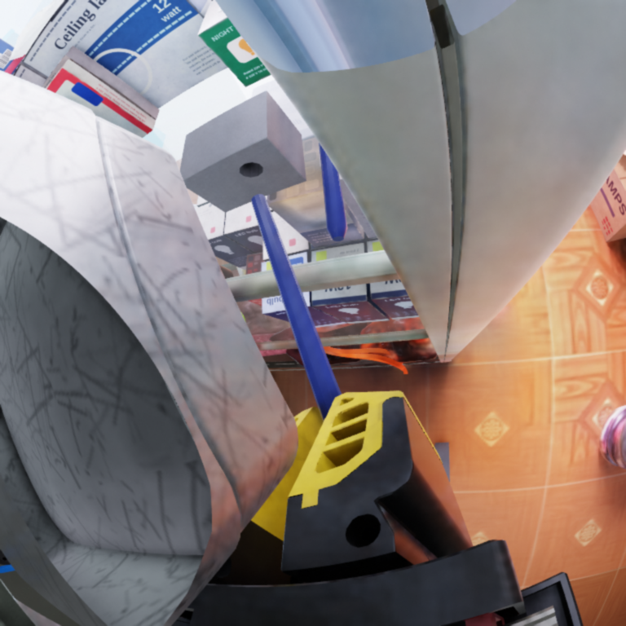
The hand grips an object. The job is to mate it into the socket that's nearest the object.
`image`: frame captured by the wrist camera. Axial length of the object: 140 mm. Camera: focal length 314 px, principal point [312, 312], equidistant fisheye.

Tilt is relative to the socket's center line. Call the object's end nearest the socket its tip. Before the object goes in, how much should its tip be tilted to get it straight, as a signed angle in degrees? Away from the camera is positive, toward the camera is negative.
-12.7°
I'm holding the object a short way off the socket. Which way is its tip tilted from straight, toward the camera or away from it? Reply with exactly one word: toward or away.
away
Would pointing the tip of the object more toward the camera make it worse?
No
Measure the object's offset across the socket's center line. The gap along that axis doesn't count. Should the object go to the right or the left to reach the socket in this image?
The left
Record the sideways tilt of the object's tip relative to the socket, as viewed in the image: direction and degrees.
Left, 12.1°
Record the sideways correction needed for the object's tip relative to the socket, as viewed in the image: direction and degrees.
Right, 12.1°
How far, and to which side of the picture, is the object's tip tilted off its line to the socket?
12.1° to the left
